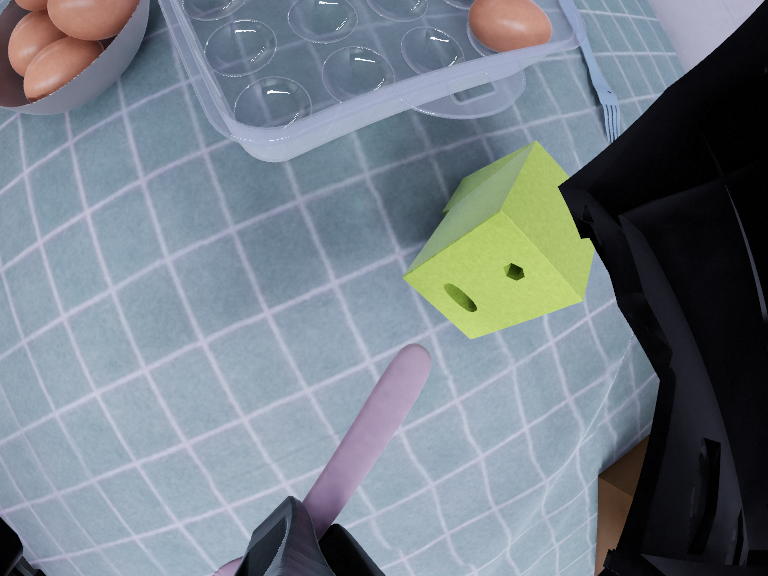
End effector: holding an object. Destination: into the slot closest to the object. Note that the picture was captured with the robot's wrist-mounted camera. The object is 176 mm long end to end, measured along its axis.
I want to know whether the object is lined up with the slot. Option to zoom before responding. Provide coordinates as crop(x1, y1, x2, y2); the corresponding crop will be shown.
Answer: crop(310, 210, 610, 510)
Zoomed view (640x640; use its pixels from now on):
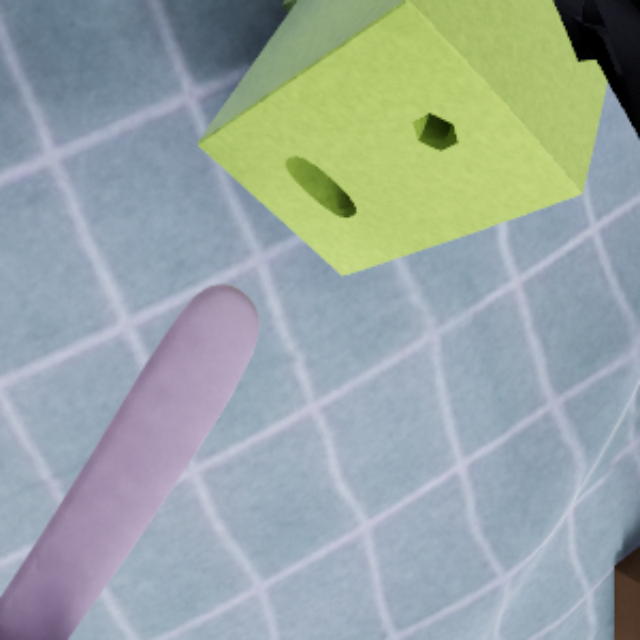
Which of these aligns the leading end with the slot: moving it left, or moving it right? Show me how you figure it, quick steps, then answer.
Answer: Leading end at (242,292), slot at (321,187)
Gap along the axis ≈ 29.4 mm
Pushed straight in, it lands at (307,180)
Its miss has a component of 15.3 px left
Scale that way ≈ 4.9 px/mm
Offset = 15.3 / 4.9 = 3.1 mm
Answer: right
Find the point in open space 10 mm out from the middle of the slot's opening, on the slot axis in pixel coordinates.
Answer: (301,223)
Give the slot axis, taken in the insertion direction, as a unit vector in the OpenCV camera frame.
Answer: [0.51, -0.69, 0.51]
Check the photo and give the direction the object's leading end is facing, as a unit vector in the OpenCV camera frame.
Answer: [0.52, -0.69, 0.50]
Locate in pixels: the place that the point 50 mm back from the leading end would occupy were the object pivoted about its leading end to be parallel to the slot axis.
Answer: (96,525)
